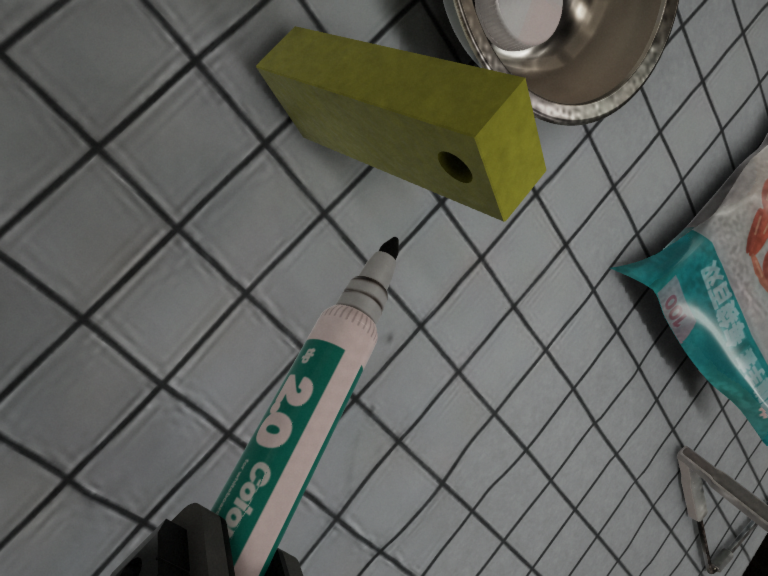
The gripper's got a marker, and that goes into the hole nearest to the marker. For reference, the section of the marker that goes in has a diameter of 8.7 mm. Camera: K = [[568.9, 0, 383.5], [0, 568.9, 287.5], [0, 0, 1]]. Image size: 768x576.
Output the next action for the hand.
Tilt the marker's back end 10° to the left and 19° further from the camera, pivoting on its leading end. Shift the marker 2 mm nearer to the camera. Then slide it straight in.
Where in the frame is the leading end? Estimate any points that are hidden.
(396, 238)
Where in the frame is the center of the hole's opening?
(454, 167)
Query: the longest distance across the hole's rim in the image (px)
43
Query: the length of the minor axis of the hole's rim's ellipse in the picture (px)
19
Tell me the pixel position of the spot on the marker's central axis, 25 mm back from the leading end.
(359, 308)
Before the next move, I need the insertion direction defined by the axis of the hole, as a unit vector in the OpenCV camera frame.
[0.63, -0.75, 0.20]
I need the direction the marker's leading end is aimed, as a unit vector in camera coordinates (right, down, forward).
[0.39, -0.78, 0.49]
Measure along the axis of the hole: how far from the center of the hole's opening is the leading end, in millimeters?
27 mm
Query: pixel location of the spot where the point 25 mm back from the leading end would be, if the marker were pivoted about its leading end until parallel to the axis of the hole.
(339, 304)
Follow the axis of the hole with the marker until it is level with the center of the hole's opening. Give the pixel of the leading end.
(453, 170)
